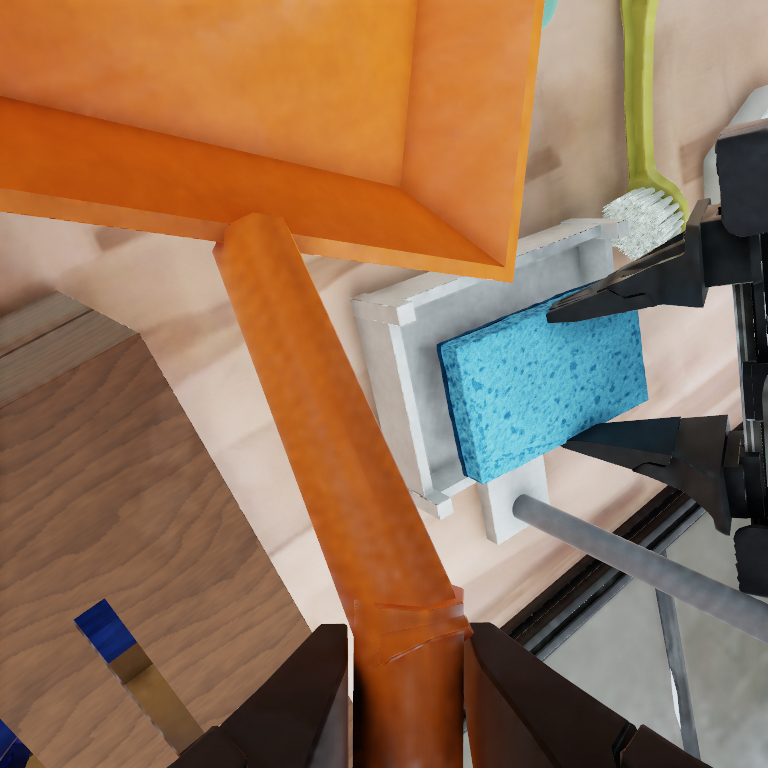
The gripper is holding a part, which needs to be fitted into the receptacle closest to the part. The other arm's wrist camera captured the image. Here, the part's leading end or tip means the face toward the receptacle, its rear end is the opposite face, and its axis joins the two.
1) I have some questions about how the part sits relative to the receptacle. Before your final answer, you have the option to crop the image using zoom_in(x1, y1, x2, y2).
zoom_in(240, 60, 700, 520)
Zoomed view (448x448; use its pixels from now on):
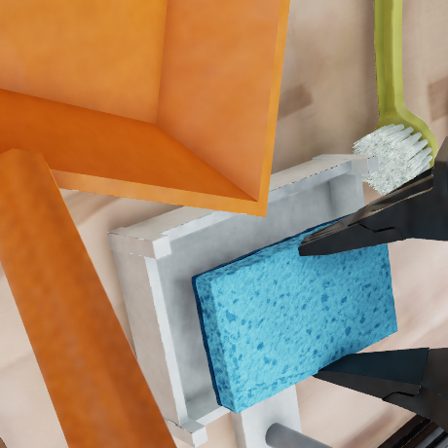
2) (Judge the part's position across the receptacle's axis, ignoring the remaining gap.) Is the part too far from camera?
Yes
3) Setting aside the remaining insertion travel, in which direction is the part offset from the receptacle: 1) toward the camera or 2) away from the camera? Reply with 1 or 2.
2
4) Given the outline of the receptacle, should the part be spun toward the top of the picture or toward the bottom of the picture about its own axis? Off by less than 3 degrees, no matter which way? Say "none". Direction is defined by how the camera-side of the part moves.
none
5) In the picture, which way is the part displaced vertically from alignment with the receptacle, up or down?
Down
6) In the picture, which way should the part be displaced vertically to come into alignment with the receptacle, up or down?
Up
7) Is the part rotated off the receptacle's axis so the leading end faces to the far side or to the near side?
far side
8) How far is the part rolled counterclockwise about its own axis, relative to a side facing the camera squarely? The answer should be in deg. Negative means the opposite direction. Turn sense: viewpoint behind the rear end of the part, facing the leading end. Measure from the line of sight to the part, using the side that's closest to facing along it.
30
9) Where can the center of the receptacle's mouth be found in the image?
[275, 291]
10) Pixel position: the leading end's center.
[290, 303]
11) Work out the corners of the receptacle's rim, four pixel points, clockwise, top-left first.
[152, 247], [355, 168], [369, 325], [188, 425]
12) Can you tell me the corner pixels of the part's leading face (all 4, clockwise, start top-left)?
[187, 275], [359, 207], [376, 326], [216, 406]
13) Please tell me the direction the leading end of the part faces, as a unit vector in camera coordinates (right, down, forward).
[-0.48, -0.17, 0.86]
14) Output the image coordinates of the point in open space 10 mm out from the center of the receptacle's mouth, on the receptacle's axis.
[290, 294]
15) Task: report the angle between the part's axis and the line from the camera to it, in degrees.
42 degrees
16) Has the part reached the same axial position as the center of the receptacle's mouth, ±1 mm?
no
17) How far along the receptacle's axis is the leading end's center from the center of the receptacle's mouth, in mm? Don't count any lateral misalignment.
8 mm
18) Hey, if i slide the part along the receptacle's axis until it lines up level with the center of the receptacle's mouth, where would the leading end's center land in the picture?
[278, 300]
